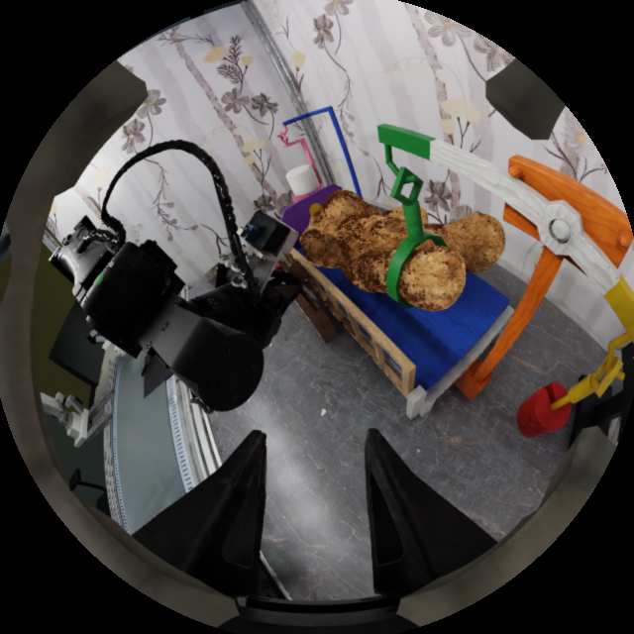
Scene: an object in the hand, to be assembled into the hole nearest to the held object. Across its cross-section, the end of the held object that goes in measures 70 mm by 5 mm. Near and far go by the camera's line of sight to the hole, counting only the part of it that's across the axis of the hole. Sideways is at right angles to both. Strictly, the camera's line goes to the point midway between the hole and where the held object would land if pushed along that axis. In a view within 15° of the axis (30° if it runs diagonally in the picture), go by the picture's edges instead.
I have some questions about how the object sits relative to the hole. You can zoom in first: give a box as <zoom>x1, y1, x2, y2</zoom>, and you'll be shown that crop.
<zoom>250, 240, 350, 340</zoom>
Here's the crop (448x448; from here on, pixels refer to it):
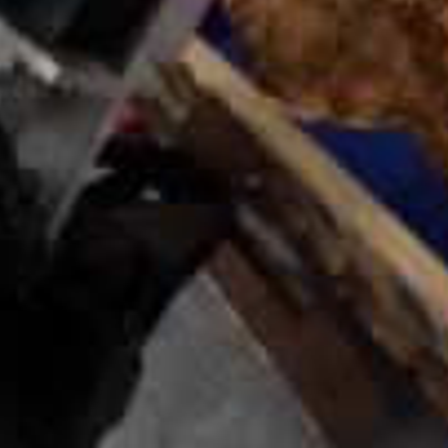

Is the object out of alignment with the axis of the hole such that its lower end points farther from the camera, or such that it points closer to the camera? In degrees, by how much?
29° farther

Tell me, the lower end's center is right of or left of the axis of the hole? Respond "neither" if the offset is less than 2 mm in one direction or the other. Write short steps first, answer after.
Lower end at (253, 226), hole at (262, 267)
Gap along the axis ≈ 26.5 mm
Pushed straight in, it lands at (277, 267)
Its miss has a component of 12.5 px right
Scale that way ≈ 2.39 px/mm
Offset = 12.5 / 2.39 = 5.2 mm
Answer: Right

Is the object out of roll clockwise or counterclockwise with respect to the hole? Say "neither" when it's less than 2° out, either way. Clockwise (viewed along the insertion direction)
Counterclockwise

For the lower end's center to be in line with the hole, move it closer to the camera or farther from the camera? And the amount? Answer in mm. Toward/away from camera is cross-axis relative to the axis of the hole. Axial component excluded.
Unclear from this view: probably between 3.0 mm farther and 15.0 mm farther. I'd look again from closer, or from another side.

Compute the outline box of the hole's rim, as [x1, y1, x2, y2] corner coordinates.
[220, 219, 310, 321]

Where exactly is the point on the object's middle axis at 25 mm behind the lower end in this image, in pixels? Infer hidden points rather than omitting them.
(240, 208)

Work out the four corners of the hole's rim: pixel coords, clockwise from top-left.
(220, 228), (233, 219), (310, 310), (295, 321)

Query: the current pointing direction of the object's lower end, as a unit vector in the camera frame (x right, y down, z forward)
[0.15, 0.16, 0.98]

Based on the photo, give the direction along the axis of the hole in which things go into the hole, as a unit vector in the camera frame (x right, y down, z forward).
[0.34, 0.57, 0.75]

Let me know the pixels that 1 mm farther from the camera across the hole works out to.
1.6

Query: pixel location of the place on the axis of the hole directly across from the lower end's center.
(238, 226)
